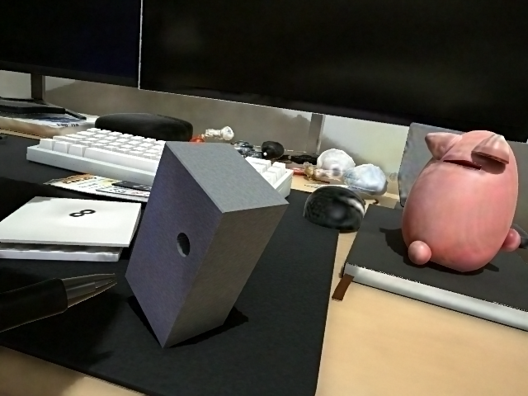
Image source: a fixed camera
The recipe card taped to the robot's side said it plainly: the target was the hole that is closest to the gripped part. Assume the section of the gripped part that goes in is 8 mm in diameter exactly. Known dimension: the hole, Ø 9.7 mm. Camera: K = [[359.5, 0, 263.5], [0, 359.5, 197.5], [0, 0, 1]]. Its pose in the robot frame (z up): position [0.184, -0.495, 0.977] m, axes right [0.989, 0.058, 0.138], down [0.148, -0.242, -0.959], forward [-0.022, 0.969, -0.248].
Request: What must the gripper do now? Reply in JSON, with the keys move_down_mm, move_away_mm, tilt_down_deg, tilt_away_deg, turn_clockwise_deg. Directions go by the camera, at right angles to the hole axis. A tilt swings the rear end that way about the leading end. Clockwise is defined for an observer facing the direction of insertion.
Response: {"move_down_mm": -7.0, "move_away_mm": -7.3, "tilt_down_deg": -3, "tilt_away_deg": -3, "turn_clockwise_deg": 0}
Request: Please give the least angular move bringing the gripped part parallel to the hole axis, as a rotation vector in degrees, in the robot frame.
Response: [-3, 3, 1]
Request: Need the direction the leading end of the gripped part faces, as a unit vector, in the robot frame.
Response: [0.69, 0.72, 0.07]
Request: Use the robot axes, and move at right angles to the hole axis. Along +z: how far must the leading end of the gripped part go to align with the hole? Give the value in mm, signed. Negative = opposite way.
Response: 9.7
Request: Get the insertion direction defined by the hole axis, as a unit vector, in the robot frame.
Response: [0.67, 0.74, 0.00]
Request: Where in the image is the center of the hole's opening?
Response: [183, 244]
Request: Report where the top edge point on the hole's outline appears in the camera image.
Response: [180, 232]
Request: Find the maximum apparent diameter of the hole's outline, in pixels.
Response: 25
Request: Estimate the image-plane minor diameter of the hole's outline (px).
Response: 13
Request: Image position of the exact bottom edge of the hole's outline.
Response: [185, 256]
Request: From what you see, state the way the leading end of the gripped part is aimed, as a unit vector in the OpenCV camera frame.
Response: [0.73, -0.14, 0.67]
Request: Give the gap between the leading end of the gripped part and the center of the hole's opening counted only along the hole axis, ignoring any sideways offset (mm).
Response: 25.2
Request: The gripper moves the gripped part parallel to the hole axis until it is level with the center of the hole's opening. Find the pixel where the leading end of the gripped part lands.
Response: [177, 264]
